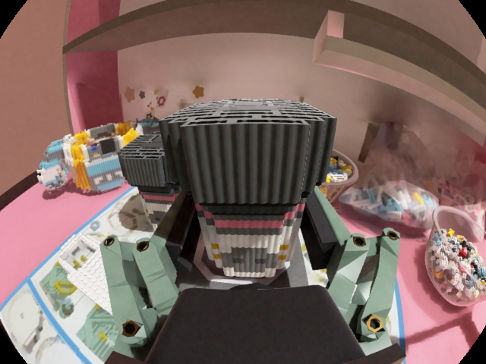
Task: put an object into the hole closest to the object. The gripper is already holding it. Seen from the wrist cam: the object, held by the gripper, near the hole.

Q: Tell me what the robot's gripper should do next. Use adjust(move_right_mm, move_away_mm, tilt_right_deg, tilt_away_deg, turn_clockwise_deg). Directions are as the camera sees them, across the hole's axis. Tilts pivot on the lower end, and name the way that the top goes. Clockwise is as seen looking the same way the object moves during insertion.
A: adjust(-7.7, 6.0, 6, -1, 0)

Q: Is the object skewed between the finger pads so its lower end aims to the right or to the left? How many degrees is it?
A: left, 1 deg

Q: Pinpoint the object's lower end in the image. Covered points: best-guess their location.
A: (250,249)

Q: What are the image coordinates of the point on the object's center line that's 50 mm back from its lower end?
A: (250,194)

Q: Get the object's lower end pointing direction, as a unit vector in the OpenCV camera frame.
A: [0.03, 0.87, 0.49]

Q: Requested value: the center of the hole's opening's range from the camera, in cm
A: 15.8 cm

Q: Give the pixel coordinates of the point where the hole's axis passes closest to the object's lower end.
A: (241,242)

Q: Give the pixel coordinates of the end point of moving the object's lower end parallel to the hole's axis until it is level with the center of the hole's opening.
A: (249,253)

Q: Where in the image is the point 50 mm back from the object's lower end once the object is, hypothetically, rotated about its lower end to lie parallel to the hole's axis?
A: (258,195)
